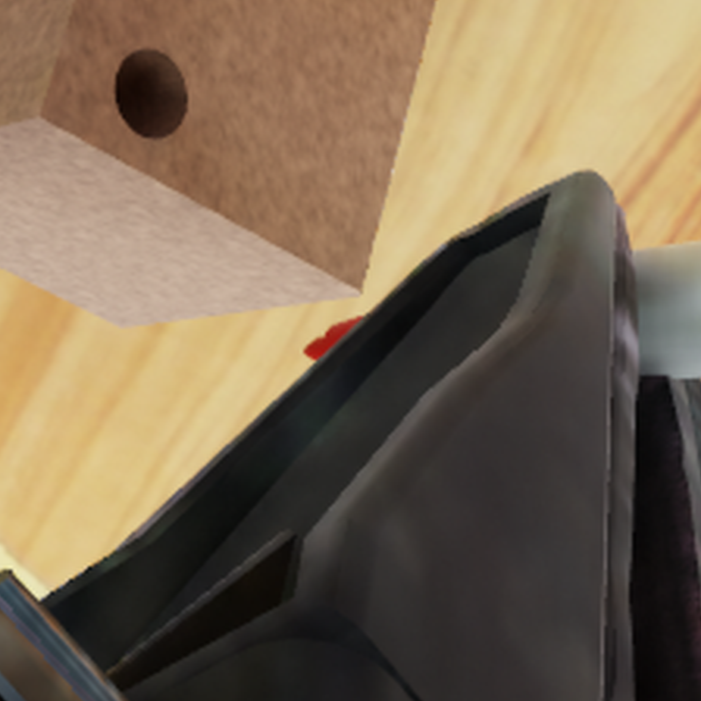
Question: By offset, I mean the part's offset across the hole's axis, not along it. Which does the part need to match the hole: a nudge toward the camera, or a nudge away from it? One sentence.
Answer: It needs a nudge toward the camera.
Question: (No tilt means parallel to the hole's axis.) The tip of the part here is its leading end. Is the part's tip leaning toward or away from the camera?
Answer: It's leaning away from the camera.
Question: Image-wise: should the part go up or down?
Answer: Up
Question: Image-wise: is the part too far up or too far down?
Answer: Too far down
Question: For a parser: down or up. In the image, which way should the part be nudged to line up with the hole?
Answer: up
